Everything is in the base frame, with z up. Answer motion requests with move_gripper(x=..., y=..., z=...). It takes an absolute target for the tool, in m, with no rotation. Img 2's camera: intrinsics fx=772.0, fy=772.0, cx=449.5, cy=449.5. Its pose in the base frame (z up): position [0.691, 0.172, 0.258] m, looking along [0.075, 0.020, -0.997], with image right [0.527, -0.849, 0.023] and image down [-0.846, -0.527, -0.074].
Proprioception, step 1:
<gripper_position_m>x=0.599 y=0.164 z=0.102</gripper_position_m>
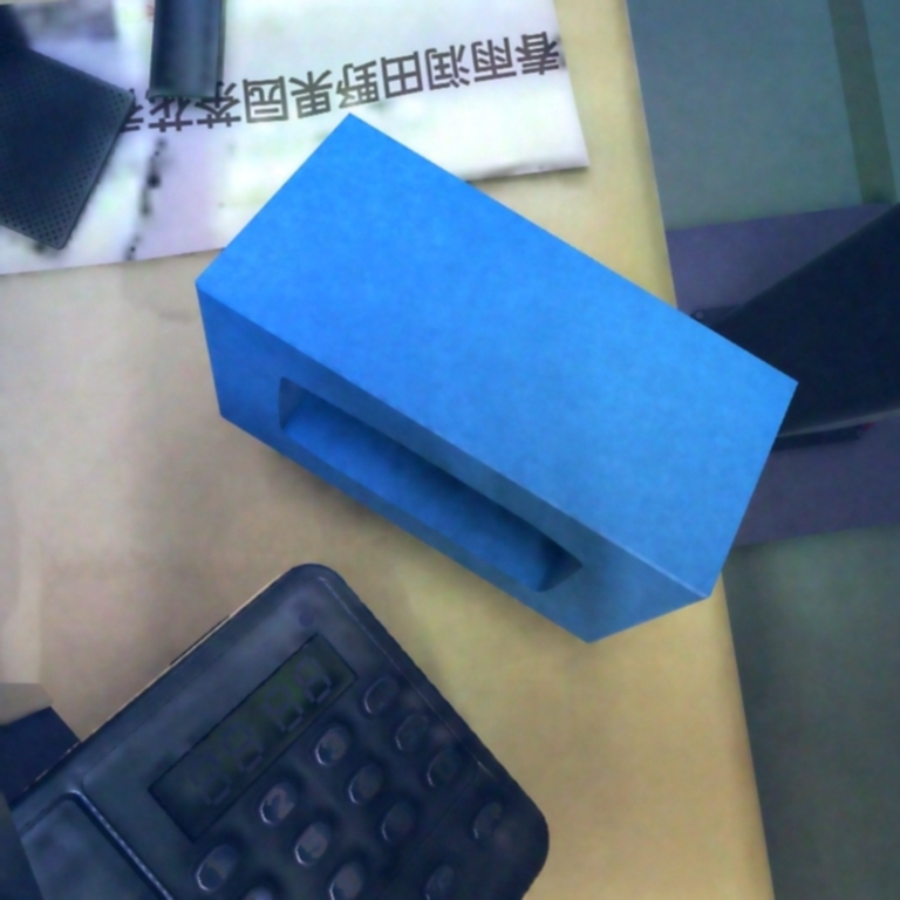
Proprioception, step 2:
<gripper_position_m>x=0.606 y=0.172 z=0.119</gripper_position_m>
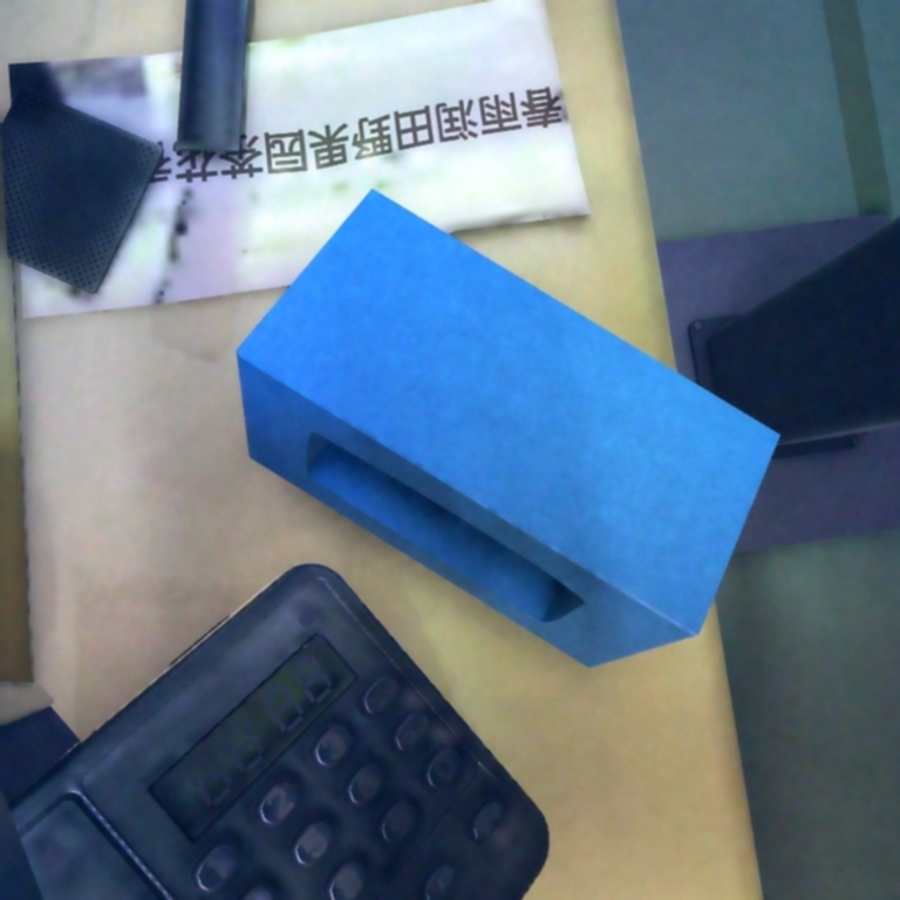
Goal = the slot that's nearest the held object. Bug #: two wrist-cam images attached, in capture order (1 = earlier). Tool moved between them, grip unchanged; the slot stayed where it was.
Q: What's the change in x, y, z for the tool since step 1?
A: x=0.007 y=0.008 z=0.017

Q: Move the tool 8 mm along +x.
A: move_gripper(x=0.614, y=0.172, z=0.119)
